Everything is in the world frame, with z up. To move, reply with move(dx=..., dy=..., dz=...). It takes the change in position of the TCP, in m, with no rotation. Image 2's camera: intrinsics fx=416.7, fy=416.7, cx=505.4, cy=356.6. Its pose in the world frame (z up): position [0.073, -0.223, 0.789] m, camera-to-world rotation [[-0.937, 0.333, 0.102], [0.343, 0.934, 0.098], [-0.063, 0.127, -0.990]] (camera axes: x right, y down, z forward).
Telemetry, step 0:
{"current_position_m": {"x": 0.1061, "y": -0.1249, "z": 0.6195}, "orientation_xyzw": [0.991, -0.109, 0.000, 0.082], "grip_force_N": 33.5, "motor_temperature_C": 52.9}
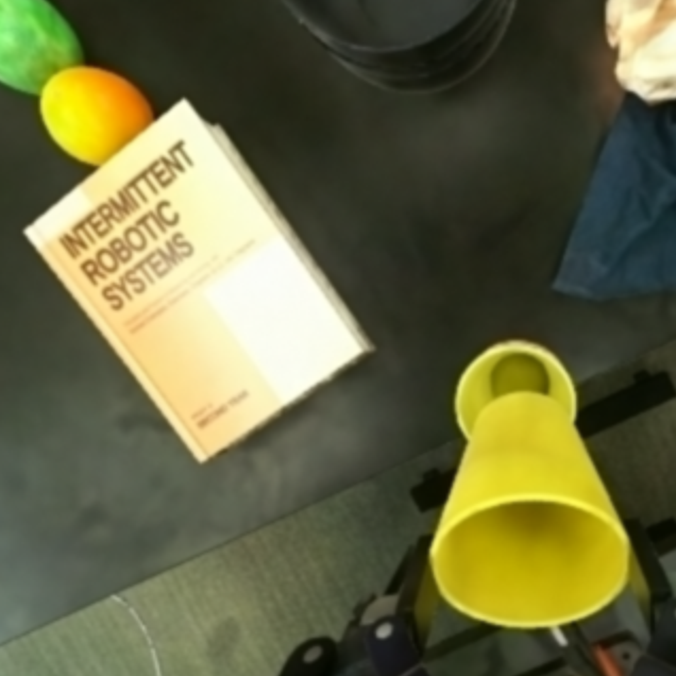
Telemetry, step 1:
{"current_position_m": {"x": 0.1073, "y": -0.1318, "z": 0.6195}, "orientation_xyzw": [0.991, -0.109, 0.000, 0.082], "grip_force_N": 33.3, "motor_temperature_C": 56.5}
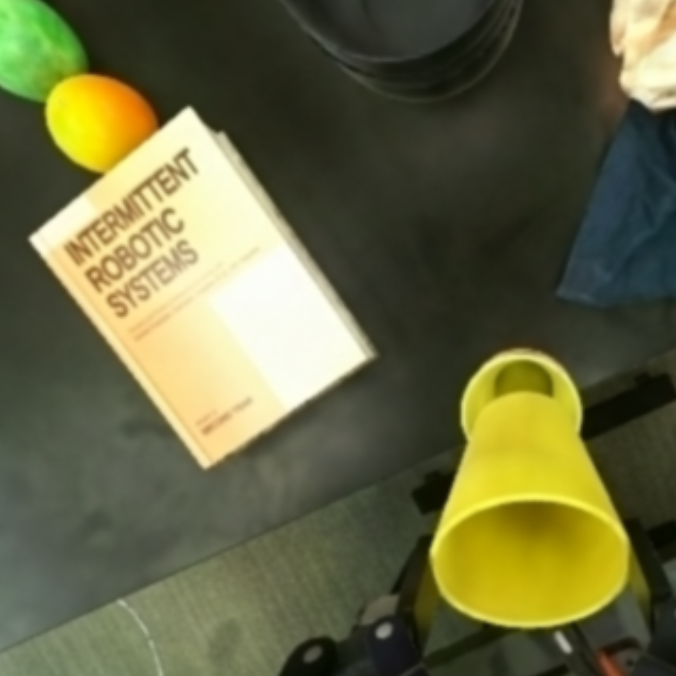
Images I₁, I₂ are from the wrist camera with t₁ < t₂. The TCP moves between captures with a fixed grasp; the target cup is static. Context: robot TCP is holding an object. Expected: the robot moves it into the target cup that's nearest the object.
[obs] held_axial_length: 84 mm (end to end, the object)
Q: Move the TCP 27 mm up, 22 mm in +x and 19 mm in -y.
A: move(dx=0.0220, dy=-0.0190, dz=0.0270)

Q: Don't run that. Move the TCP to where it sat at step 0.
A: move(dx=-0.0012, dy=0.0069, dz=0.0000)
